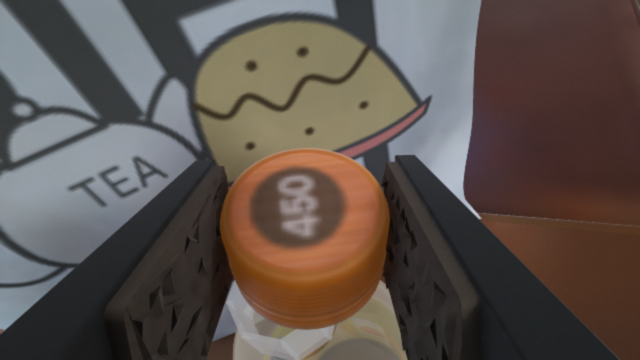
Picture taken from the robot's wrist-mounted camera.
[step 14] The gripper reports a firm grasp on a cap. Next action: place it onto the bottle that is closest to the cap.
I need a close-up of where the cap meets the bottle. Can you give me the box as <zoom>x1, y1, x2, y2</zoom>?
<zoom>170, 10, 520, 360</zoom>
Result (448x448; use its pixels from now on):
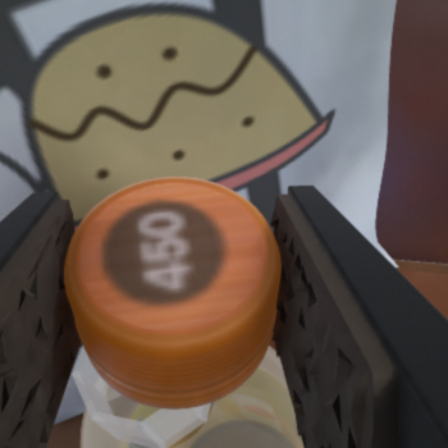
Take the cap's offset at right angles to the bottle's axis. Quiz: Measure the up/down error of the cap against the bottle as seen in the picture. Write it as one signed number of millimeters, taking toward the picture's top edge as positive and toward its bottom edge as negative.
+0.9 mm
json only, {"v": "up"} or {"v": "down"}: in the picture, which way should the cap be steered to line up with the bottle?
{"v": "down"}
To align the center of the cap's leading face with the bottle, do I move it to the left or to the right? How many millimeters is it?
left, 11.7 mm
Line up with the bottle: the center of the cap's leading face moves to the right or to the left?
left
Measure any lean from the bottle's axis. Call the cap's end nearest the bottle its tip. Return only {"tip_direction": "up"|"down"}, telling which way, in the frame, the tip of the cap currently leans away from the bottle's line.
{"tip_direction": "down"}
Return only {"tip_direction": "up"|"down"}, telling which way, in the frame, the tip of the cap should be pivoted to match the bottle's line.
{"tip_direction": "up"}
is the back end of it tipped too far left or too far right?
right
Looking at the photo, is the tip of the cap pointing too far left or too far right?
It's pointing too far left.
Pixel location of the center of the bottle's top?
[137, 359]
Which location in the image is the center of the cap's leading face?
[177, 315]
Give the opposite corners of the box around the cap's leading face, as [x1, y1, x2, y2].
[82, 240, 271, 410]
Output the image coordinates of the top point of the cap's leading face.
[179, 240]
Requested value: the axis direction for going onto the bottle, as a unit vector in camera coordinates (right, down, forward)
[0.22, 0.60, 0.77]
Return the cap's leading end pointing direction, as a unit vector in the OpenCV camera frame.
[0.02, 0.64, 0.76]
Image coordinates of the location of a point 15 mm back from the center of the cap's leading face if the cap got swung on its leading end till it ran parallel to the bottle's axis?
[152, 269]
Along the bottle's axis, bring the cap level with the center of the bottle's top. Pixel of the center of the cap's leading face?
[195, 349]
